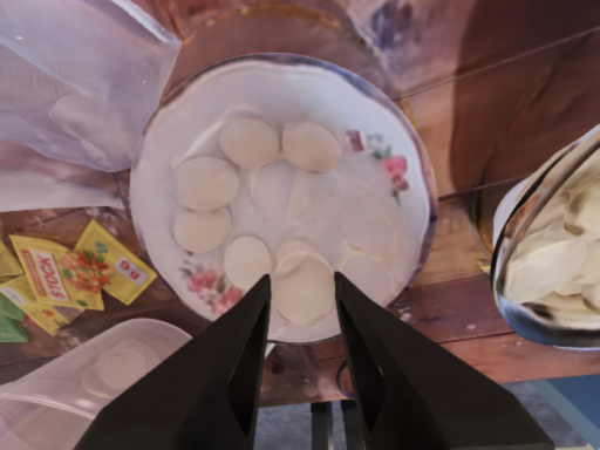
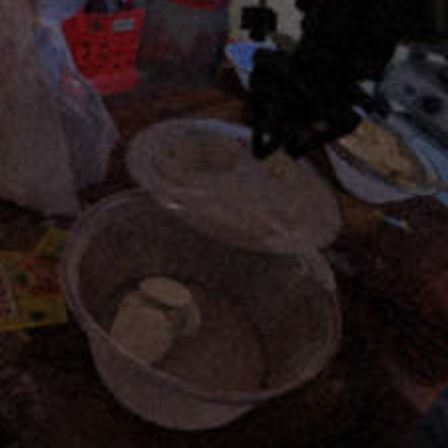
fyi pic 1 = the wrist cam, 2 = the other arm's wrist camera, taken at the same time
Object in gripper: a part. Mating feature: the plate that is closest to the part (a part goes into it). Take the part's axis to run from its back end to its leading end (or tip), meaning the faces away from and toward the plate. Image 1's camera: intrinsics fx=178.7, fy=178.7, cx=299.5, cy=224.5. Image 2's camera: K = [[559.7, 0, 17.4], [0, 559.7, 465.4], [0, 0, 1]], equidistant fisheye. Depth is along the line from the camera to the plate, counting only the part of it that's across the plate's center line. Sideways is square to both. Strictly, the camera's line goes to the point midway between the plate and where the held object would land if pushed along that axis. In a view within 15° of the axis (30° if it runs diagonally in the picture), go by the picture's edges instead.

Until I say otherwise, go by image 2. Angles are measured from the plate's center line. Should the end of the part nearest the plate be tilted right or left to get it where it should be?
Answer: right
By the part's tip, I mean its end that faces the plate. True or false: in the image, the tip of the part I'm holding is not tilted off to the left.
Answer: False
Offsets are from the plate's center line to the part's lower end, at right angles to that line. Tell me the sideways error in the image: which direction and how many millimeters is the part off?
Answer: Right, 24.9 mm
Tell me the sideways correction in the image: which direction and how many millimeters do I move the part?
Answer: Left, 24.9 mm
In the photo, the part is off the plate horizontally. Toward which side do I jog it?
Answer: The left side
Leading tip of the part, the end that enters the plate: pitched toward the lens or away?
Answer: Away
